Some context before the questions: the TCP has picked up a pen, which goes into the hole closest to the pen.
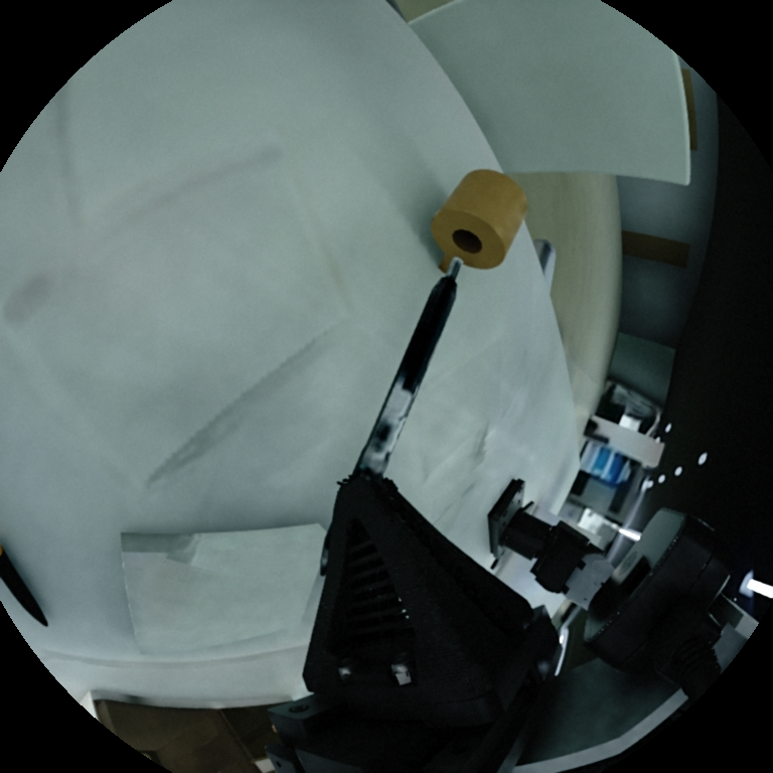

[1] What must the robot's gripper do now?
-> Tilt the pen's back end 8° left and 4° towards the camera, pivoting on its leading end. Then slide it straight in.

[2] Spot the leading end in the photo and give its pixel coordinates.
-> (457, 260)

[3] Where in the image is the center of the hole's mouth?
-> (467, 241)

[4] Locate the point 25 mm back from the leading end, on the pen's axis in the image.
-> (437, 310)

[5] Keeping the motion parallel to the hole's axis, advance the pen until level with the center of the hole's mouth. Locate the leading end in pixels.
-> (467, 244)
